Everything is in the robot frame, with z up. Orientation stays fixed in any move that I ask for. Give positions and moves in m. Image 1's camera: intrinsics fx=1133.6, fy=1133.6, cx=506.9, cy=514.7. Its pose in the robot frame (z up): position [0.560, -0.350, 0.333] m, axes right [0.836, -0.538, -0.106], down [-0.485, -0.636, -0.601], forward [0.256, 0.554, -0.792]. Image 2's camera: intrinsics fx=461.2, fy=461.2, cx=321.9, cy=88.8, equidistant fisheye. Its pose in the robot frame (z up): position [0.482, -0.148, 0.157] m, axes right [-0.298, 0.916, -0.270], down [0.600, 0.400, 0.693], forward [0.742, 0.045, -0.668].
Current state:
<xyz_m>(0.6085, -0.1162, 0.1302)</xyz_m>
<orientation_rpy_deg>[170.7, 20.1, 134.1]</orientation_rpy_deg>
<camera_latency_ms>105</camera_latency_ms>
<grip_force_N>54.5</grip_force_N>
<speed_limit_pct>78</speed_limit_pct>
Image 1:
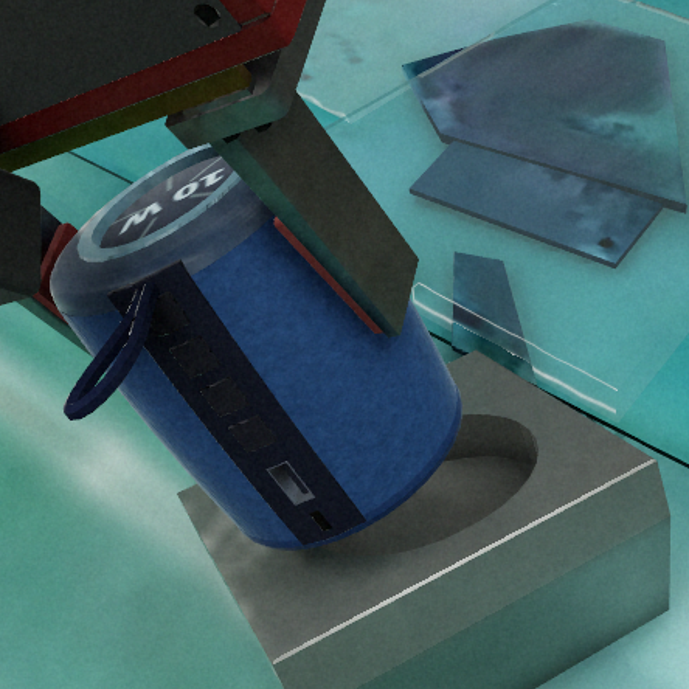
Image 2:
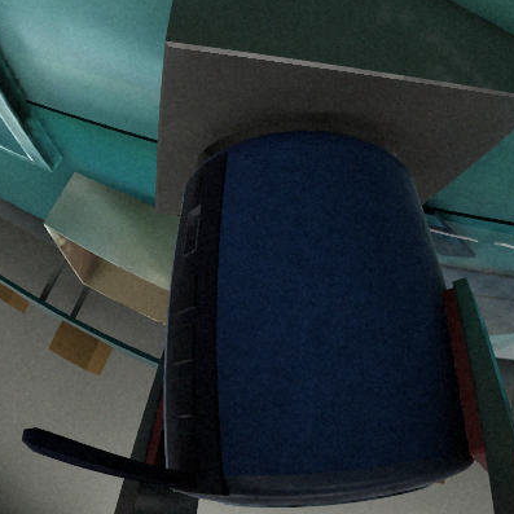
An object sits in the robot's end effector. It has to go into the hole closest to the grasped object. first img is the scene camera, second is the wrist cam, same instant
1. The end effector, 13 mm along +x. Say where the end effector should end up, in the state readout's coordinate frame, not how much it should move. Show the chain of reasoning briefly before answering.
Now at (0.6085, -0.1162, 0.1302)
Move by (0.0130, 0.0000, 0.0000)
x: 0.6085 + 0.0130 = 0.6215
y: -0.1162 + 0.0000 = -0.1162
z: 0.1302 + 0.0000 = 0.1302
=> (0.6215, -0.1162, 0.1302)
